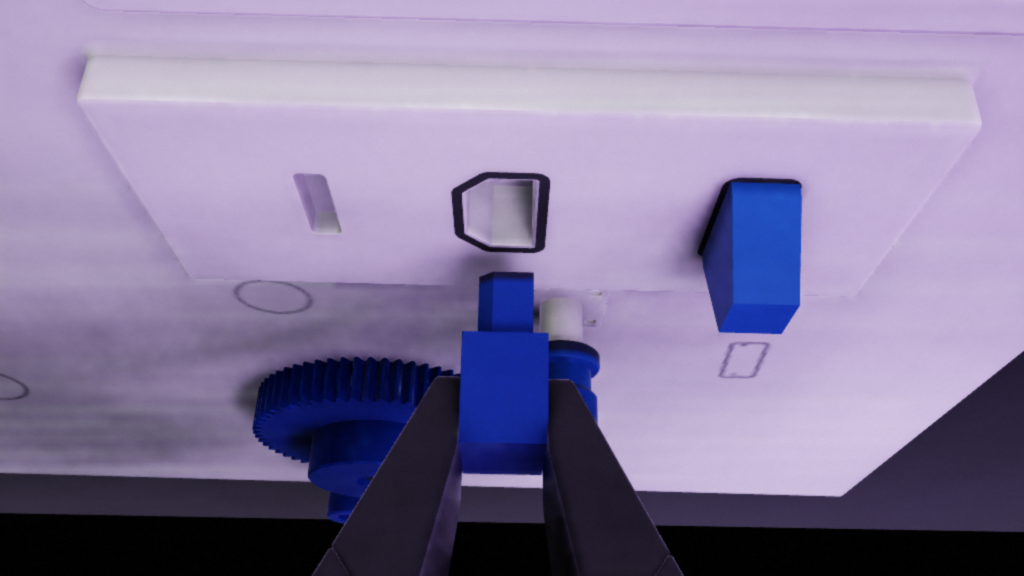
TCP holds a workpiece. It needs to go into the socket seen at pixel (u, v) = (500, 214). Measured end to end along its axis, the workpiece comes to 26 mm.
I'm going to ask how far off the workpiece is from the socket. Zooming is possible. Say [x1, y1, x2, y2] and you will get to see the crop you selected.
[330, 140, 720, 530]
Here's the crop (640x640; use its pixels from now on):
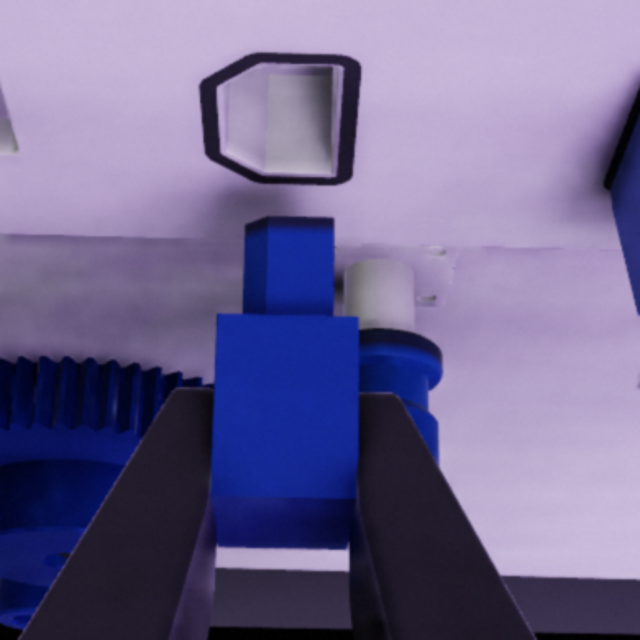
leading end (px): (288, 251)
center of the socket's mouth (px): (279, 122)
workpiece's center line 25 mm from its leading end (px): (283, 513)
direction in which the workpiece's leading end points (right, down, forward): [0.02, -0.92, 0.38]
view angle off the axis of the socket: 58 degrees
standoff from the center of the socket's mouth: 0.008 m
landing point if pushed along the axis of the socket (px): (291, 174)
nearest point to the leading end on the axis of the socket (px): (276, 202)

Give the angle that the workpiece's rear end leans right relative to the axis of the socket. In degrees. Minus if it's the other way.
1

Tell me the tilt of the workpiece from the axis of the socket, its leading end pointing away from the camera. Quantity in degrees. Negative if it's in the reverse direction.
-5

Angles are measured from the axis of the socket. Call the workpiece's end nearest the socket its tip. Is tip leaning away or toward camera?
toward

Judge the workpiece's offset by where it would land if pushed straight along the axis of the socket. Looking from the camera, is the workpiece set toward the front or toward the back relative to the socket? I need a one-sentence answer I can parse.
It is set toward the back.

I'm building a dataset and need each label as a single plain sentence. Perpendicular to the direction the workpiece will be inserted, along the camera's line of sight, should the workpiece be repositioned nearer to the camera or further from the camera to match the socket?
It should be repositioned nearer to the camera.
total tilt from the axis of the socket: 5 degrees
